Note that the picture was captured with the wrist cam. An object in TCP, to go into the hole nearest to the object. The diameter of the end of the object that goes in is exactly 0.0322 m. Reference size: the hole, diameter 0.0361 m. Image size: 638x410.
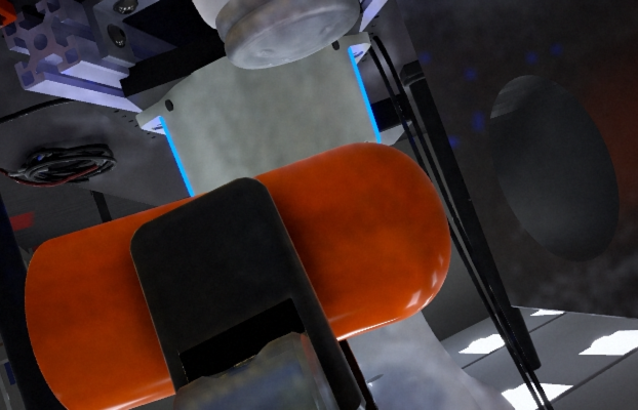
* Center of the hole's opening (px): (545, 169)
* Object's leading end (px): (442, 206)
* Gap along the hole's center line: 22.6 mm
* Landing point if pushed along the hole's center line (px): (553, 165)
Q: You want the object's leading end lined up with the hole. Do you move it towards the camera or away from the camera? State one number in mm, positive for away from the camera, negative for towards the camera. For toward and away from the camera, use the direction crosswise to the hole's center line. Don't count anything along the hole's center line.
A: 3.0
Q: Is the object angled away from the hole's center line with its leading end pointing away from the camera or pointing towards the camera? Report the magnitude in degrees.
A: 15° towards
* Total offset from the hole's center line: 3.0 mm
